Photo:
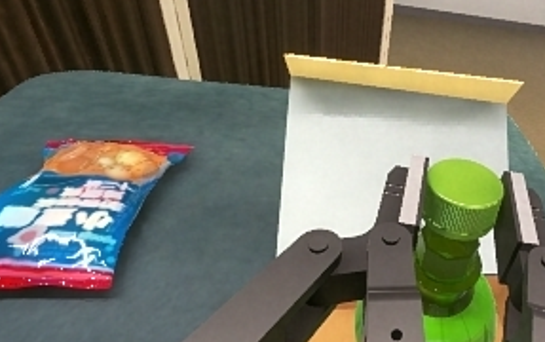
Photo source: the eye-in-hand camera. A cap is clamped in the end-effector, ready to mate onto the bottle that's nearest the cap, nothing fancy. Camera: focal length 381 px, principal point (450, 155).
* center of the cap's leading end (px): (457, 211)
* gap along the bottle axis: 13 mm
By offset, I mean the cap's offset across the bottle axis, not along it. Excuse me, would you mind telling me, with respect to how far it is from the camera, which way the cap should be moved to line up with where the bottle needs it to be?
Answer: Nearer the camera
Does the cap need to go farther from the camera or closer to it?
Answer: Closer to the camera, by 2 mm.
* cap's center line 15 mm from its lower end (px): (465, 181)
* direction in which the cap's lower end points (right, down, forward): [-0.19, 0.81, 0.55]
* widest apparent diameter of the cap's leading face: 77 px
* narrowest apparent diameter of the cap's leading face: 51 px
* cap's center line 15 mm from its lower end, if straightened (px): (465, 182)
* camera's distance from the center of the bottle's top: 15.9 cm
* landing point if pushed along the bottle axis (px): (450, 233)
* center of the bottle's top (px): (450, 236)
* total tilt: 1°
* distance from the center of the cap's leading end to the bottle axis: 2 mm
